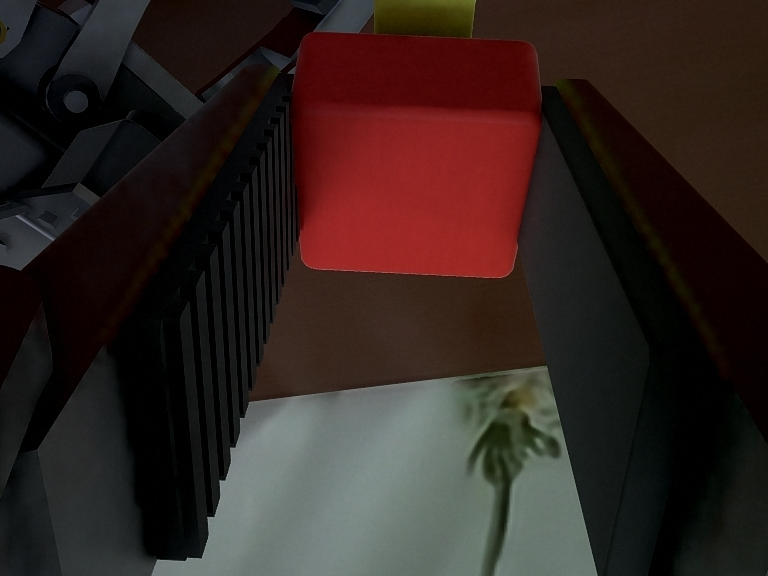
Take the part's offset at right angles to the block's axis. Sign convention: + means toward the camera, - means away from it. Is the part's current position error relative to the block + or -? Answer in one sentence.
The error is -.
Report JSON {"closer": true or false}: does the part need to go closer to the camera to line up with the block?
{"closer": true}
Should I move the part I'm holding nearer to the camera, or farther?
I should move it nearer.
